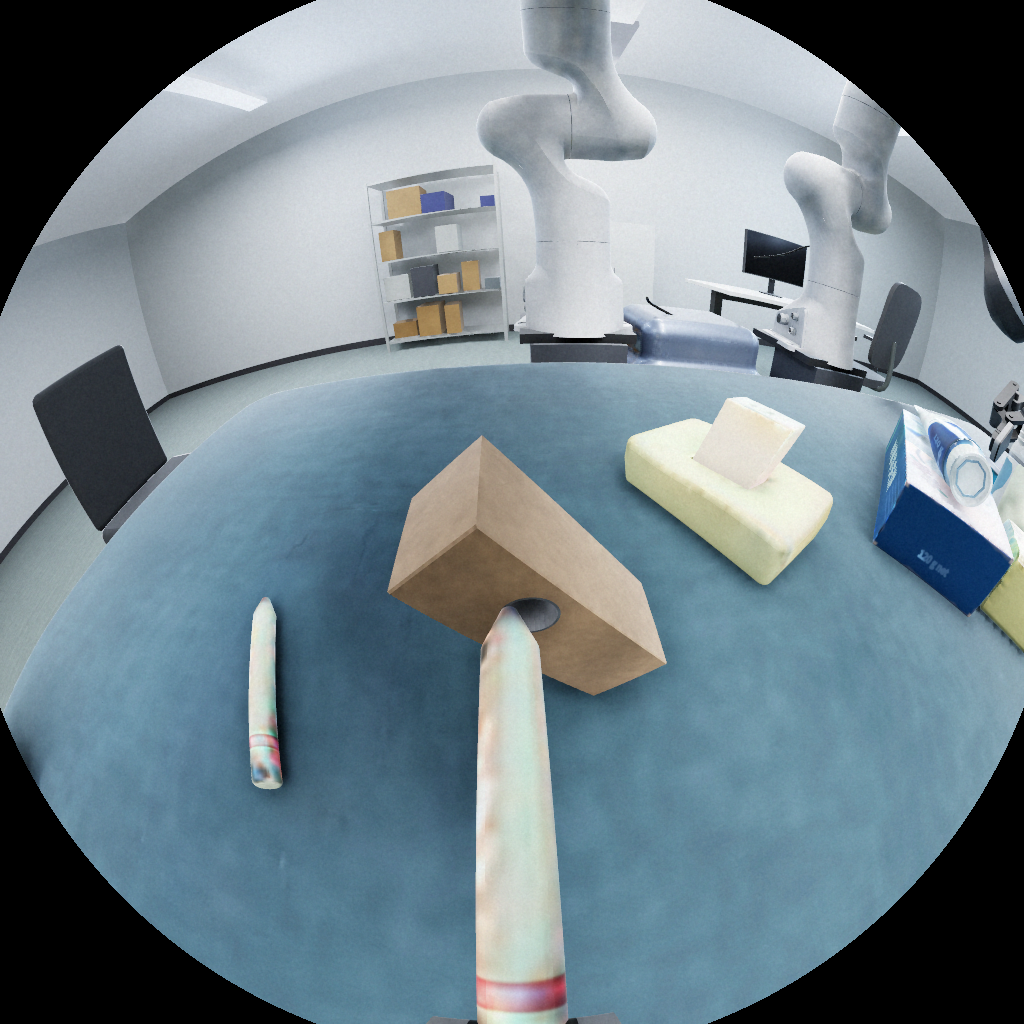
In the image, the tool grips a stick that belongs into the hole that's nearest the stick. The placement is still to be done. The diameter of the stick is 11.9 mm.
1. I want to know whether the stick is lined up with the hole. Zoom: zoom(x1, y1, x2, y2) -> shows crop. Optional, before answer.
zoom(310, 460, 660, 810)
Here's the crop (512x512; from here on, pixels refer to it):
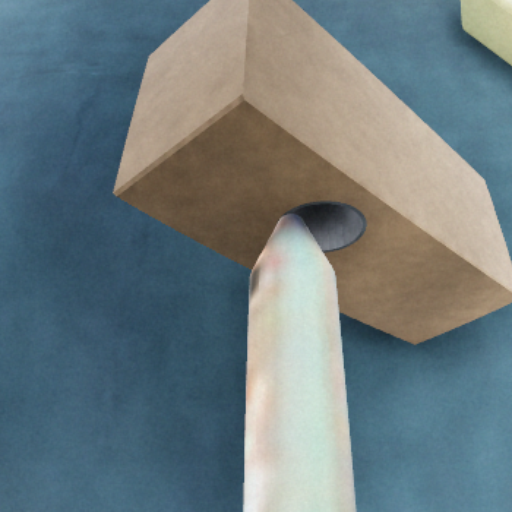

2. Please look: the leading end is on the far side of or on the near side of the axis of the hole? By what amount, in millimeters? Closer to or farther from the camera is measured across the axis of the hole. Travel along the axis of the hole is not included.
6 mm to the near side

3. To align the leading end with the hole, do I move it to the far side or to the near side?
far side

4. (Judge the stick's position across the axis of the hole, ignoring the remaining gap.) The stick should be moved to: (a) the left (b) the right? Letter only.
b

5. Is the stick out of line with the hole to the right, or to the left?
left

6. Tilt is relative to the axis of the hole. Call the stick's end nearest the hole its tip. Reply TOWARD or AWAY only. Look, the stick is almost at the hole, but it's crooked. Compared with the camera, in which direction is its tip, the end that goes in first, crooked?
AWAY

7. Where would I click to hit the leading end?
(291, 220)

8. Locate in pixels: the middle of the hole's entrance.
(321, 228)

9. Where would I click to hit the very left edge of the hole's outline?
(279, 231)

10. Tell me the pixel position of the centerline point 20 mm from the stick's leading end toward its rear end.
(294, 332)

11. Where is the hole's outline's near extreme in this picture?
(320, 203)

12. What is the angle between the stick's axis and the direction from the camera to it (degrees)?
48.4

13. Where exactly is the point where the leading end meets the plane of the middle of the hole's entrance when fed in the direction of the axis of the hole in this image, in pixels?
(290, 209)
